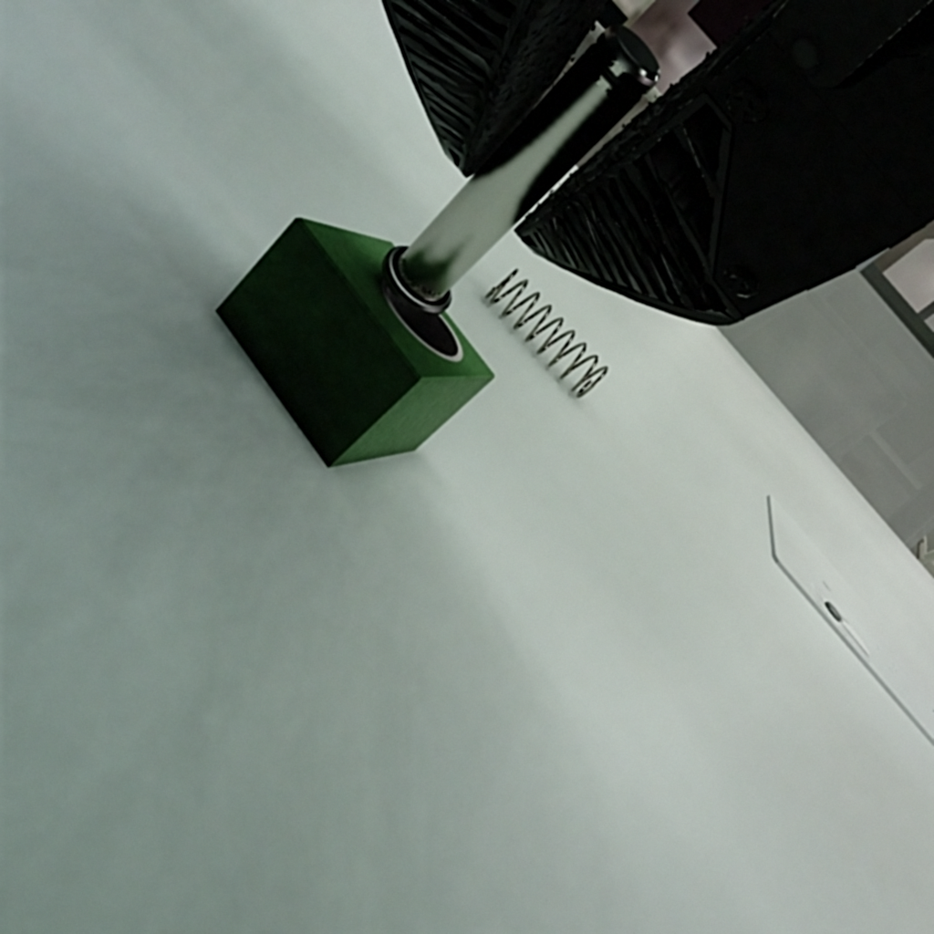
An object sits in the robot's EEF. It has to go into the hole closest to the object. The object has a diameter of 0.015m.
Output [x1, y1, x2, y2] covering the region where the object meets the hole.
[280, 40, 680, 440]
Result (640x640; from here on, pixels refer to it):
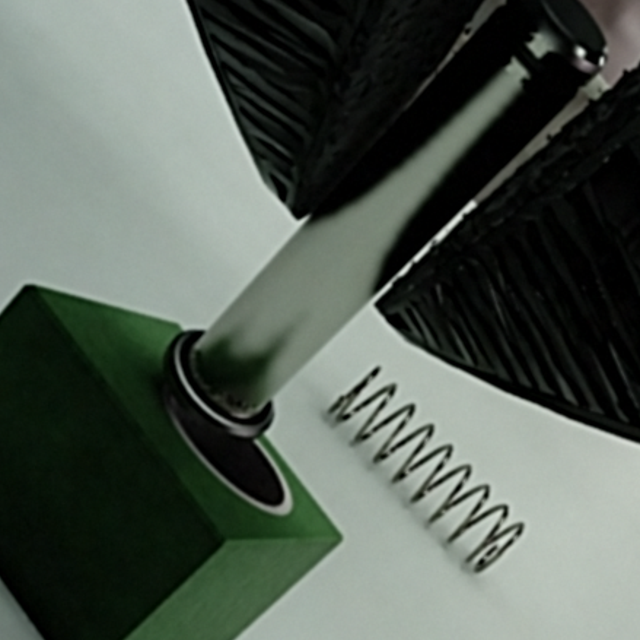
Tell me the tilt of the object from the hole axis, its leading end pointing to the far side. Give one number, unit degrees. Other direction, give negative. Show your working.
If it were straight, the object would be seen about 73° from end-on
It's seen about 54° from end-on
Its tail end leans 73 - 54 = 19° to the near side, so its leading end points to the far side
Answer: 19
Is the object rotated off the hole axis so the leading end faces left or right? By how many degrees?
0°
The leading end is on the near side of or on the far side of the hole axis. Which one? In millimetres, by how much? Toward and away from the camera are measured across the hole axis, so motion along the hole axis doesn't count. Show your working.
Leading end at [215, 390], hole at [229, 447]
Gap along the axis ≈ 3.5 mm
Pushed straight in, it lands at [195, 410]
Its miss has a component of 1.3 px to the far side
Scale that way ≈ 2.59 px/mm
Offset = 1.3 / 2.59 = 0.5 mm
Answer: far side, 0.5 mm
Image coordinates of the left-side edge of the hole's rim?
[174, 391]
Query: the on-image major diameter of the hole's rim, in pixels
156 px
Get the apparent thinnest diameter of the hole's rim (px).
48 px
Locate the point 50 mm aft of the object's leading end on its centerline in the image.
[513, 76]
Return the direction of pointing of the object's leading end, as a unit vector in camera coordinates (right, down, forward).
[-0.60, 0.45, 0.66]
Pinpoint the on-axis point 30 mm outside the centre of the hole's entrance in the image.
[411, 265]
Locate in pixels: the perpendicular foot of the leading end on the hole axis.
[249, 427]
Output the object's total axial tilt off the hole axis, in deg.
19°
